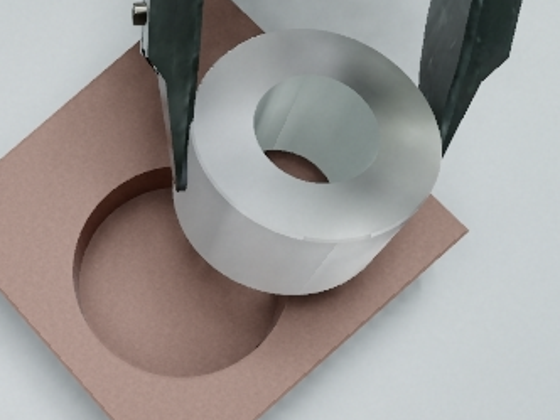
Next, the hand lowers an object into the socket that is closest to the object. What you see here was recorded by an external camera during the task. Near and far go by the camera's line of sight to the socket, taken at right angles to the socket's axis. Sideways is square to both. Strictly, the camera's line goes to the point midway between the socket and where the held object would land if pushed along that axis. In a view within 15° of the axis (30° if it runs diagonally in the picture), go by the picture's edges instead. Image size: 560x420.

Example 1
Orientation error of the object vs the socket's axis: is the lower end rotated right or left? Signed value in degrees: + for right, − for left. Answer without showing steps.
-2
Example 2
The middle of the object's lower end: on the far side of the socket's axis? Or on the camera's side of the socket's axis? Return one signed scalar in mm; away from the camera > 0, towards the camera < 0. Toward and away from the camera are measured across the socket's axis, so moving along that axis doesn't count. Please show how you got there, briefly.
Lower end at (280, 196), socket at (180, 269)
Gap along the axis ≈ 8.5 mm
Pushed straight in, it lands at (275, 205)
Its miss has a component of 92.5 px away from the camera
Scale that way ≈ 3.22 px/mm
Offset = 92.5 / 3.22 = 28.7 mm
So: 28.7
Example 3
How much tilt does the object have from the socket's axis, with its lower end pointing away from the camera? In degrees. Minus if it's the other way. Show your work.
Lower end at (280, 196)
30 mm back along its center line: (313, 134)
If it were straight, that would be at (301, 157)
The difference has a component of 26.9 px away from the camera
At about 3.82 px/mm, that's 26.9 / 3.82 = 7.0 mm
Its tail end leans asin(7.0 / 30) = 13° that way, so its lower end points towards the camera
So: -13
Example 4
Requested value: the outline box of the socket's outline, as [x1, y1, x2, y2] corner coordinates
[72, 165, 291, 377]
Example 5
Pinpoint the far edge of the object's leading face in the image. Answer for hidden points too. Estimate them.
(310, 113)
